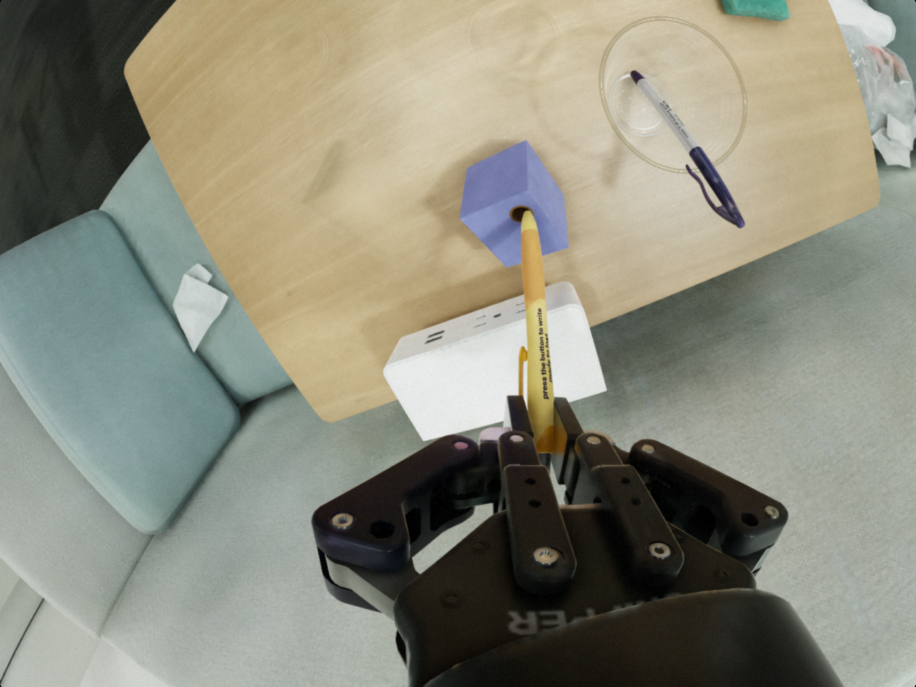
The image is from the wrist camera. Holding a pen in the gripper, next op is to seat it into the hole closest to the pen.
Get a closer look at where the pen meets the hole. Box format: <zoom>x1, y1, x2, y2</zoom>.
<zoom>480, 180, 580, 280</zoom>
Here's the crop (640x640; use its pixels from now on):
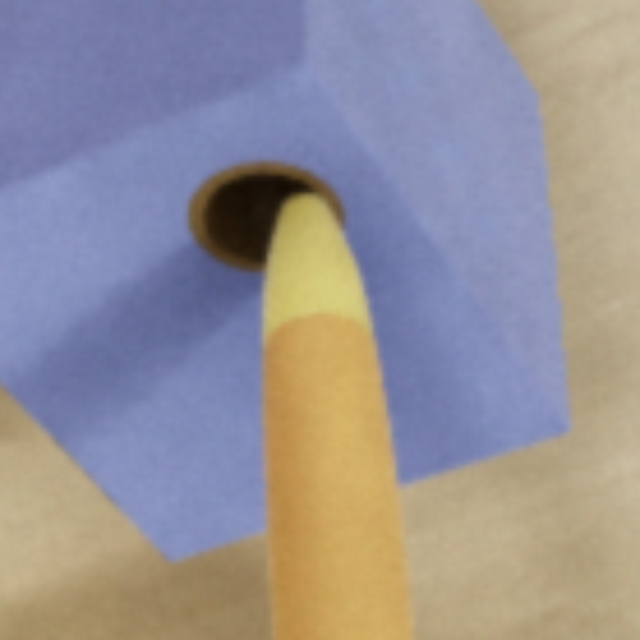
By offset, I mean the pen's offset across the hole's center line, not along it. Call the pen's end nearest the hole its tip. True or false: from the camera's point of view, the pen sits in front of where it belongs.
True
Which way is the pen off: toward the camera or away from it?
Toward the camera, 2.9 mm.
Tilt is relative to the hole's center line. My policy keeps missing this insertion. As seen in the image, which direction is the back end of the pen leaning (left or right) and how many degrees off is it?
Right, 4 degrees
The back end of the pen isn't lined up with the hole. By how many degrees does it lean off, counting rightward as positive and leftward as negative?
+4°
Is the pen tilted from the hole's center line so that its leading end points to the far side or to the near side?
near side
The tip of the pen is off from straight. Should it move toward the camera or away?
away
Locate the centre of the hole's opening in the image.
(265, 218)
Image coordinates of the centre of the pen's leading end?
(304, 207)
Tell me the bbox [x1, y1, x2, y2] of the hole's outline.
[203, 173, 328, 262]
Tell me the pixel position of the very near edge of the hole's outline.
(265, 172)
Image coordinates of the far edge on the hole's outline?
(266, 262)
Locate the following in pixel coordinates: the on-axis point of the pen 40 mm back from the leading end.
(338, 584)
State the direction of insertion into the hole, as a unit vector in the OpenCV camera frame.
[0.10, -0.89, 0.45]
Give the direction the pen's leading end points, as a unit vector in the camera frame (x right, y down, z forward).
[0.03, -0.91, 0.41]
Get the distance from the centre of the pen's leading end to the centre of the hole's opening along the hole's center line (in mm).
1.5 mm
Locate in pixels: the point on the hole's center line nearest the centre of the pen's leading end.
(265, 230)
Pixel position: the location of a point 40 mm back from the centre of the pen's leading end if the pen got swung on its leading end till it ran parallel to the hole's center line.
(305, 567)
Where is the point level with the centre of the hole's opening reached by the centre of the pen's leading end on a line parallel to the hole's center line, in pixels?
(304, 195)
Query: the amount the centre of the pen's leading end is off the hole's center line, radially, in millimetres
4.4 mm
